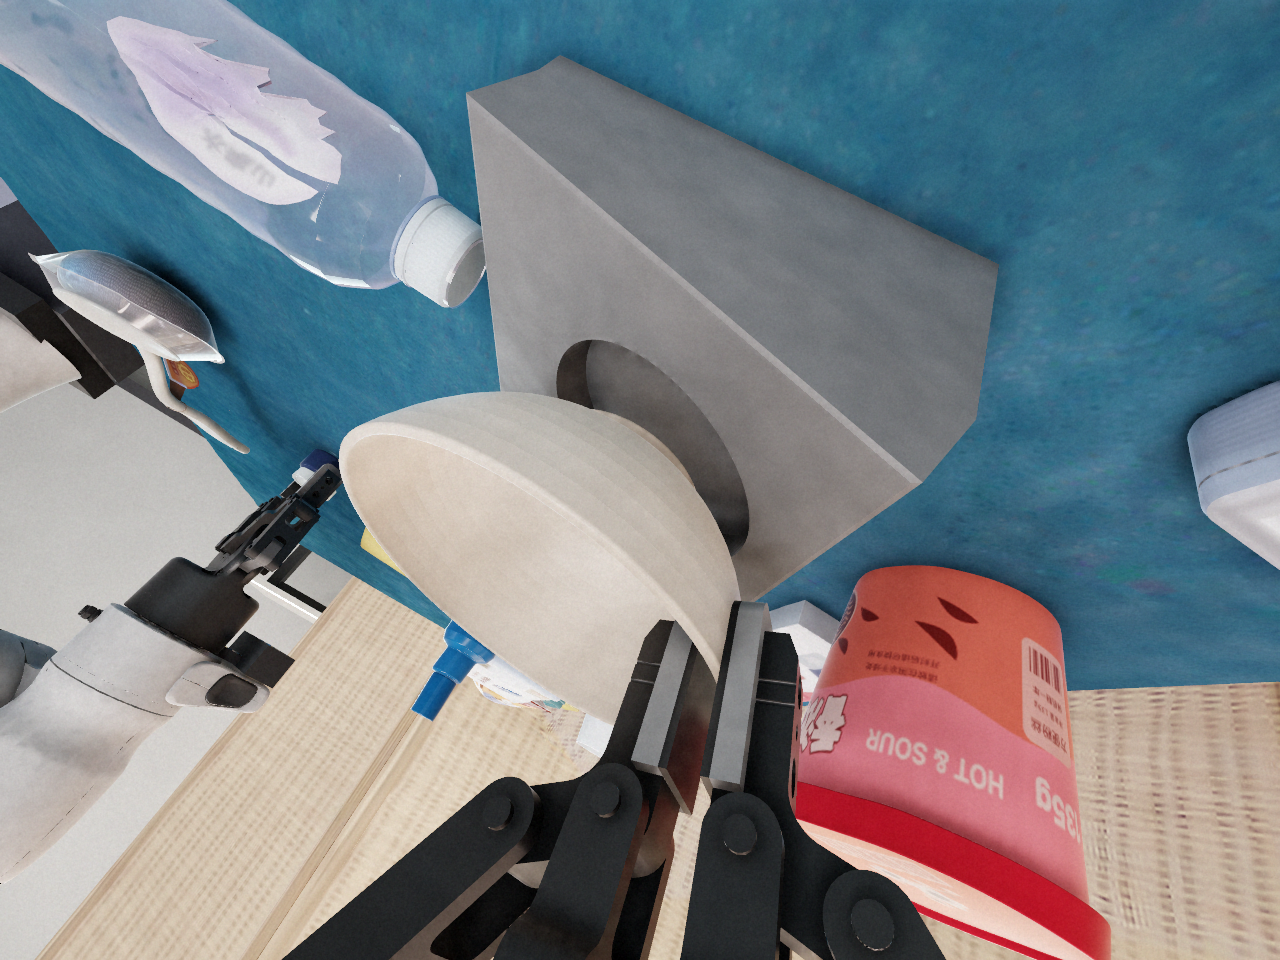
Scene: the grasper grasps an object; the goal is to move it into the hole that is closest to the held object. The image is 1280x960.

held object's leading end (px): x=619, y=479
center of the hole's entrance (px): x=641, y=457
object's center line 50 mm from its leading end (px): x=521, y=600
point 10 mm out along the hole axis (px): x=619, y=474
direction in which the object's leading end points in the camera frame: [0.50, -0.65, 0.58]
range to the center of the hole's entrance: 17.5 cm
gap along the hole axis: 10.5 mm
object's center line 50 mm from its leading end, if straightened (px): x=490, y=580
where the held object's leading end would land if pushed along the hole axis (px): x=642, y=460
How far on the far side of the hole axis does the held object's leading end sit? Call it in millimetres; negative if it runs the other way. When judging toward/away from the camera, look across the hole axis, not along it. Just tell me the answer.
0.9
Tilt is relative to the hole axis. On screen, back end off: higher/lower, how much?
Lower, 10.8°
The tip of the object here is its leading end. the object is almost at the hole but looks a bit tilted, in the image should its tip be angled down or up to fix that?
its tip should be angled down.
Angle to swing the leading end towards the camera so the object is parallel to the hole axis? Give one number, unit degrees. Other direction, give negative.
11.5
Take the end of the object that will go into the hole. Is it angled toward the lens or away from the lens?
Away from the lens
